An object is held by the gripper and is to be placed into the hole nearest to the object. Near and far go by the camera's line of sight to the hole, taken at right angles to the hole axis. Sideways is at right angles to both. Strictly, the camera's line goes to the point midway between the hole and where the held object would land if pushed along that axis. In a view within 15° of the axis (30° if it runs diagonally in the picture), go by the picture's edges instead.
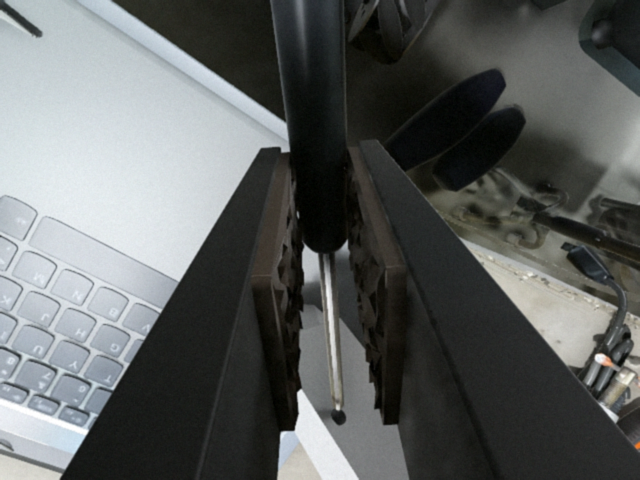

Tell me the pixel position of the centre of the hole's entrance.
(338, 416)

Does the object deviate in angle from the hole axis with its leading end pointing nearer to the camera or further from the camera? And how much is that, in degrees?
further, 18.1°

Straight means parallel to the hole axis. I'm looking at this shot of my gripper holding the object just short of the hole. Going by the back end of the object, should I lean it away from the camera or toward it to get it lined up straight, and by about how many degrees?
Away from the camera, 18.1°

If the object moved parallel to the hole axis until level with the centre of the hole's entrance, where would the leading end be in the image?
(338, 411)

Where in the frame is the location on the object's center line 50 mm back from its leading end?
(331, 311)

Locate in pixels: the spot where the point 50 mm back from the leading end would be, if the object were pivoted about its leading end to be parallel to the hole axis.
(412, 317)

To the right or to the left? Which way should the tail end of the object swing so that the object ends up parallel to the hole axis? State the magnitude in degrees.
right, 20.4°

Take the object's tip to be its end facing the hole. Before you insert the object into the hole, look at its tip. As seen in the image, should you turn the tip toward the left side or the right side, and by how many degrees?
The left side, 20.4 degrees

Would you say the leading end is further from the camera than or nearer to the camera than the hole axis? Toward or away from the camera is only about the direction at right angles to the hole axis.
further

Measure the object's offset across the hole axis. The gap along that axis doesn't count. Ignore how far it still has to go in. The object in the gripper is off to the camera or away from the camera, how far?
Away from the camera, 2 mm.

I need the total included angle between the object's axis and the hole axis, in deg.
27.0°
